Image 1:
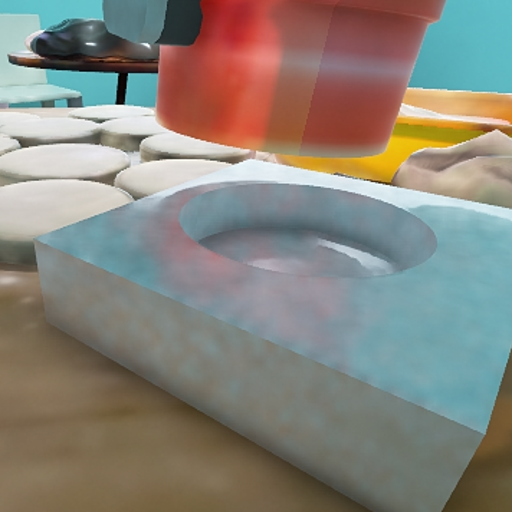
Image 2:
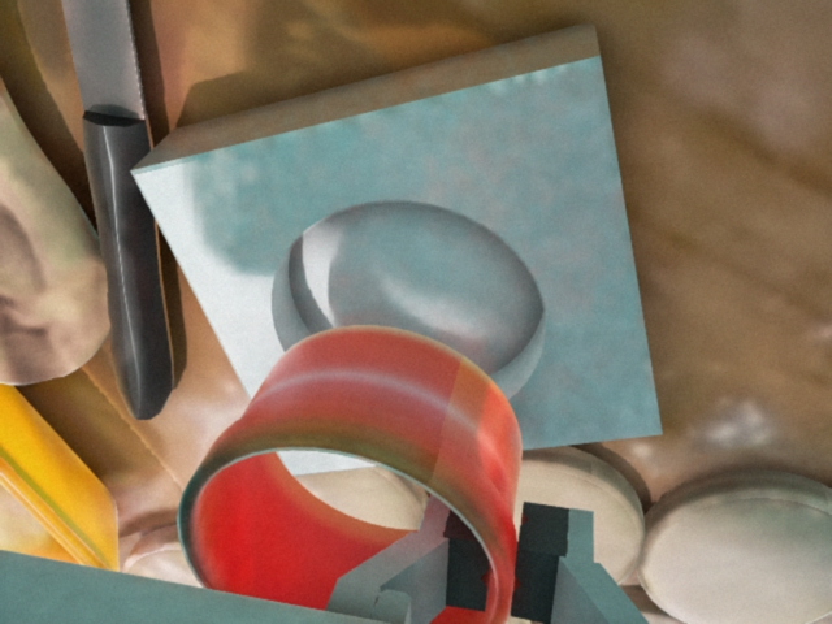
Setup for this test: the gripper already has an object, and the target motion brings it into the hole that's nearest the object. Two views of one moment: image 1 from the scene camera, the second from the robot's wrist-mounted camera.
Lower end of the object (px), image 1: (267, 129)
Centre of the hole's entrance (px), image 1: (300, 219)
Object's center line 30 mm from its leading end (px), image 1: (291, 5)
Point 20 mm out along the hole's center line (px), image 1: (313, 147)
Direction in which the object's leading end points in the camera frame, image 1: [-0.09, 0.85, 0.53]
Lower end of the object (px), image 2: (387, 437)
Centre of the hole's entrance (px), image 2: (405, 325)
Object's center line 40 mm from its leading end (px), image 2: (339, 569)
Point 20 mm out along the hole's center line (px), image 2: (392, 375)
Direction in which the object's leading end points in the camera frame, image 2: [0.21, -0.53, 0.82]
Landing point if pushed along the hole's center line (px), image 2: (400, 382)
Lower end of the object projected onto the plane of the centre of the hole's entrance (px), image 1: (258, 200)
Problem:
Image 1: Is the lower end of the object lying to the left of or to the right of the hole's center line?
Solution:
Left
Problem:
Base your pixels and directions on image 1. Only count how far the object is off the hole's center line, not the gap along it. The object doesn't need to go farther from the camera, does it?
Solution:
No, it doesn't.
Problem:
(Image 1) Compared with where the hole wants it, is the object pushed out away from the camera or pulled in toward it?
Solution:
Pushed out
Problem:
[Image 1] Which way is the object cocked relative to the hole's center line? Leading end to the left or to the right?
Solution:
Left
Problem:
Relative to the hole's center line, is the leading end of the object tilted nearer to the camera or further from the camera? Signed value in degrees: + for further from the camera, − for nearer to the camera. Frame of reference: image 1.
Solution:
-2
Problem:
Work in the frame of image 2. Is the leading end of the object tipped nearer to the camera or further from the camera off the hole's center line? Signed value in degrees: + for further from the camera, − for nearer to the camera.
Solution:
+1
